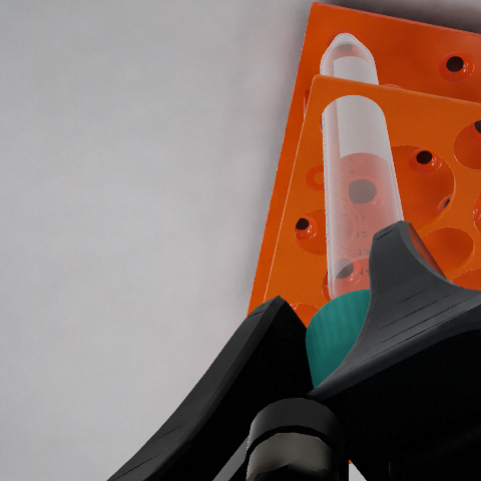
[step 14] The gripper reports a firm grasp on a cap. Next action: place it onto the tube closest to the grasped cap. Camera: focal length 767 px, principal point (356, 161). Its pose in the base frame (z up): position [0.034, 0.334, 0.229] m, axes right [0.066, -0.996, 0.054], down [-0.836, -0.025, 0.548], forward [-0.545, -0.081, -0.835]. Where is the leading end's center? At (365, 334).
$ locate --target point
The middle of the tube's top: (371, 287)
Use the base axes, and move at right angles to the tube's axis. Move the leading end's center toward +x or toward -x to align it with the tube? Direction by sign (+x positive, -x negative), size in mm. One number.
-1
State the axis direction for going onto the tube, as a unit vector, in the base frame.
[0.00, 0.00, -1.00]
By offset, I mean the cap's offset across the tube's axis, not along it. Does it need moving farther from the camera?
Yes.
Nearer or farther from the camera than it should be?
nearer
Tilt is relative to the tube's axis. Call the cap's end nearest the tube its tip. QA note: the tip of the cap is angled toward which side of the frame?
Left
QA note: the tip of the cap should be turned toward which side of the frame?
Right
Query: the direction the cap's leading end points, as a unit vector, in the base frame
[-0.04, 0.07, -1.00]
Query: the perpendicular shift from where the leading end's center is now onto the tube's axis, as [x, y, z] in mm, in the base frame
[-1.4, -2.3, 0.0]
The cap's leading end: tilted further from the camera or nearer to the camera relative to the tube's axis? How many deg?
further, 2°
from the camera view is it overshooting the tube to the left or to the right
to the left
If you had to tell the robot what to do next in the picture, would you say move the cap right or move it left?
I'd say move it right.
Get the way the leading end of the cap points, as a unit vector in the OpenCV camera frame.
[-0.13, -0.52, 0.85]
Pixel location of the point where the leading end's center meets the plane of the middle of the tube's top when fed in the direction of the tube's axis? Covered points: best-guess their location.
(360, 282)
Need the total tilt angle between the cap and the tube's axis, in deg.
5°
